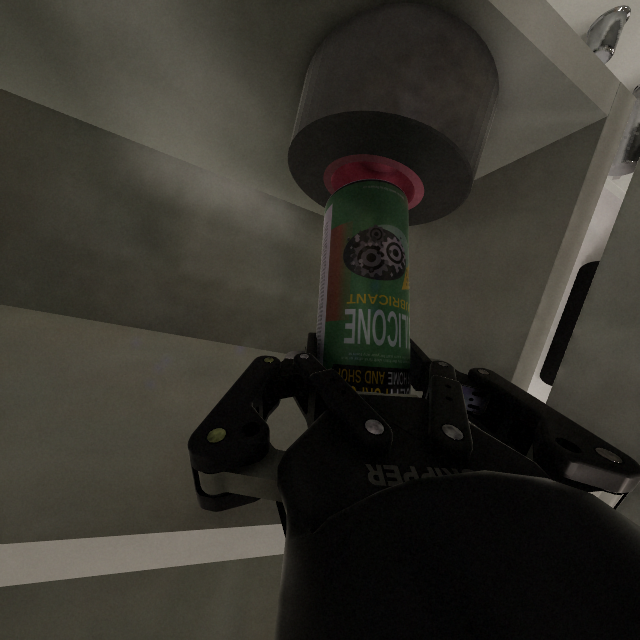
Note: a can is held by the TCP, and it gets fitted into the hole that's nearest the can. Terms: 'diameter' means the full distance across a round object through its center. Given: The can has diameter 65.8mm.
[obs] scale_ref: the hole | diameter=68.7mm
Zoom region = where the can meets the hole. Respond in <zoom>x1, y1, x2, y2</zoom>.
<zoom>210, 130, 570, 490</zoom>
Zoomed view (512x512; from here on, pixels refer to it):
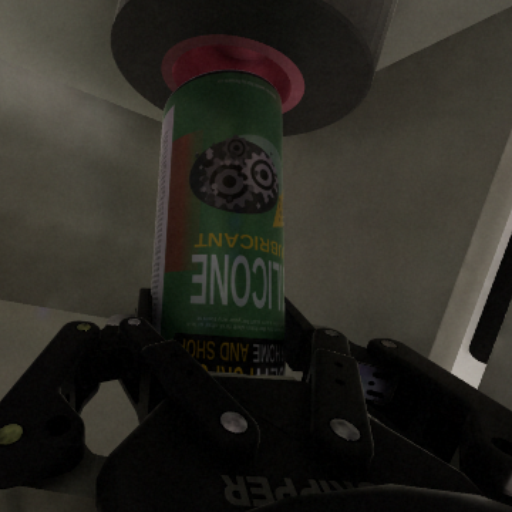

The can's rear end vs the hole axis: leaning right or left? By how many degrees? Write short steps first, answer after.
Leading end at (220, 113)
50 mm back along its center line: (217, 195)
If it were straight, that would be at (197, 199)
The difference has a component of 18.3 px right
At about 1.77 px/mm, that's 18.3 / 1.77 = 10.3 mm
Its rear end leans asin(10.3 / 50) = 12° that way, so its leading end points left
=> Right, 12°

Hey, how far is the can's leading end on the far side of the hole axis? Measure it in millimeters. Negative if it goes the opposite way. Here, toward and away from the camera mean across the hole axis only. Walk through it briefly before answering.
Leading end at (220, 113), hole at (229, 86)
Gap along the axis ≈ 17.9 mm
Pushed straight in, it lands at (228, 82)
Its miss has a component of 3.7 px towards the camera
Scale that way ≈ 0.97 px/mm
Offset = 3.7 / 0.97 = 3.8 mm
=> -3.8

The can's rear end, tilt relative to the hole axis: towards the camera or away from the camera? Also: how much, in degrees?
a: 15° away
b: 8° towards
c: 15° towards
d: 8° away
c

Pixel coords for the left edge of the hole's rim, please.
(172, 73)

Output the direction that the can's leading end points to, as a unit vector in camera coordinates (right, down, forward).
[0.06, -0.98, 0.18]

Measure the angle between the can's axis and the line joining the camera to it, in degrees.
52°

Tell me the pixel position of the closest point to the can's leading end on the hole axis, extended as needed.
(220, 117)
